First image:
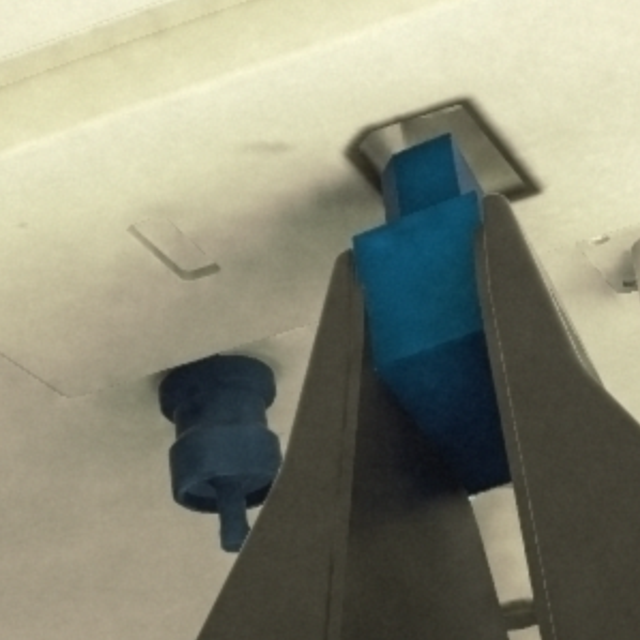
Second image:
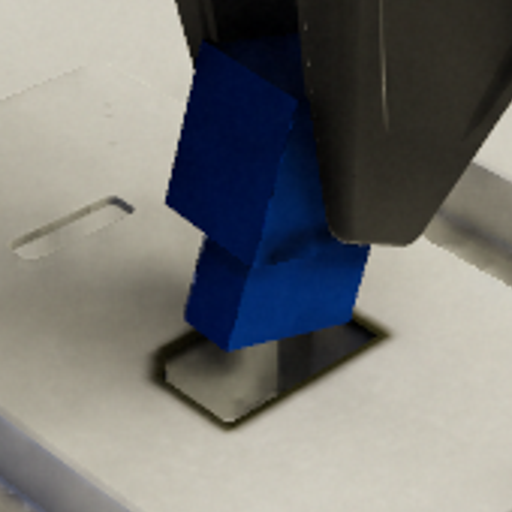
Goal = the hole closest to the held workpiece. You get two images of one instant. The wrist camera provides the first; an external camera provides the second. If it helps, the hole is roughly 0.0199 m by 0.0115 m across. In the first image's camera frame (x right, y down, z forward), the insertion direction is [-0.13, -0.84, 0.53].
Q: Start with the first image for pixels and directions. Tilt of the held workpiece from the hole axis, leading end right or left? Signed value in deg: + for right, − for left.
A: 0
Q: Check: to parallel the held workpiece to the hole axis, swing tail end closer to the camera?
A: No
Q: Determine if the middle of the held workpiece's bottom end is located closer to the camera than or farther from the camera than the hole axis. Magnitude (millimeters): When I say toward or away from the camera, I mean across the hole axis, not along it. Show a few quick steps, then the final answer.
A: The first image: leading end at (443, 201), hole at (440, 167)
The second image: leading end at (261, 316), hole at (263, 350)
Let g be the gap along the axis, d the offset away from the first image's camera, and s the offset to the right in the first image
s ≈ -0.3 mm
In the first image it looks 3.3 mm out along the axis: 0.87 g + 0.49 d = 3.3
In the second image it looks -0.2 mm across the axis (right is positive): -0.87 d + 0.49 s = -0.2
Solving: g = 3.8 mm, d = 0.1 mm
Answer: Farther, 0.1 mm
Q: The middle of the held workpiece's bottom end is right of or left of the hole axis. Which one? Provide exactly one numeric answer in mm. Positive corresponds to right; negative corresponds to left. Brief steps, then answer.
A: Leading end at (443, 201), hole at (440, 167)
Gap along the axis ≈ 3.7 mm
Pushed straight in, it lands at (437, 168)
Its miss has a component of 3.3 px left
Scale that way ≈ 10.33 px/mm
Offset = 3.3 / 10.33 = 0.3 mm
Answer: -0.3
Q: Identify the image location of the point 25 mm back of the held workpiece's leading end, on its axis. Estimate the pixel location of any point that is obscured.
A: (478, 404)
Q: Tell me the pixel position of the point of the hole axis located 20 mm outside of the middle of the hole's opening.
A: (474, 353)
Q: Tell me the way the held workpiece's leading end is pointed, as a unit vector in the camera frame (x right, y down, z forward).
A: [-0.09, -0.67, 0.74]
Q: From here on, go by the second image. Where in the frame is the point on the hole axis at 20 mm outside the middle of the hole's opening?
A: (266, 167)
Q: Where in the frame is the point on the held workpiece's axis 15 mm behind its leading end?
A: (302, 172)
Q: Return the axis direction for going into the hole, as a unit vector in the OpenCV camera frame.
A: [-0.02, 0.77, 0.64]
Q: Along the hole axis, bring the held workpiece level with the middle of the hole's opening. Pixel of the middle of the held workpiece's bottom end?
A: (260, 348)
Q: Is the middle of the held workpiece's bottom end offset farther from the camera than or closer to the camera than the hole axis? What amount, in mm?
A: Farther, 0.2 mm
